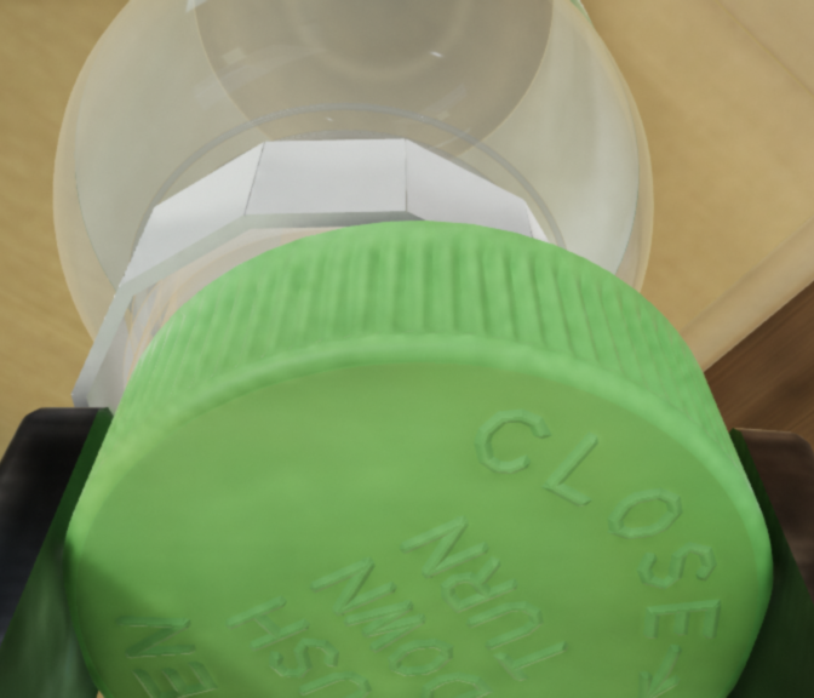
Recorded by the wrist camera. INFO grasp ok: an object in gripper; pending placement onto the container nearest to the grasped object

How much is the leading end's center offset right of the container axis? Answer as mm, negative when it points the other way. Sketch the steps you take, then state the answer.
Leading end at (419, 484), container at (344, 442)
Gap along the axis ≈ 3.2 mm
Pushed straight on, it lands at (418, 462)
Its miss has a component of 74.8 px right
Scale that way ≈ 9.91 px/mm
Offset = 74.8 / 9.91 = 7.5 mm
So: 7.5
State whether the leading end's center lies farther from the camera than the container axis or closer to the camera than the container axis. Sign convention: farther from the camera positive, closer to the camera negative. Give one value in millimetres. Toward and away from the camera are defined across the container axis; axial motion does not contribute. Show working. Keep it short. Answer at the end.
Leading end at (419, 484), container at (344, 442)
Gap along the axis ≈ 3.2 mm
Pushed straight on, it lands at (418, 462)
Its miss has a component of 19.0 px farther from the camera
Scale that way ≈ 7.46 px/mm
Offset = 19.0 / 7.46 = 2.5 mm
So: 2.5
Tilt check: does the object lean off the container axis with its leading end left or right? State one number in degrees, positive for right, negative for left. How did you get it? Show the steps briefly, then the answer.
Leading end at (419, 484)
10 mm back along its center line: (419, 559)
If it were straight, that would be at (420, 560)
The difference has a component of 1.5 px left
At about 10.98 px/mm, that's 1.5 / 10.98 = 0.1 mm
Its tail end leans asin(0.1 / 10) = 1° that way, so its leading end points right
So: 1
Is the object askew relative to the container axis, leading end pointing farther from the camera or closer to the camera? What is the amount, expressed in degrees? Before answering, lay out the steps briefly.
If it were straight, the object would be seen about 43° from end-on
It's seen about 43° from end-on
Its tail end leans 43 - 43 = 0°
So: 0°
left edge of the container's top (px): (74, 437)
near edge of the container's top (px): (342, 203)
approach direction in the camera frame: [-0.03, -0.58, 0.81]
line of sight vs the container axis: 41°
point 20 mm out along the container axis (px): (333, 599)
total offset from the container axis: 8.0 mm
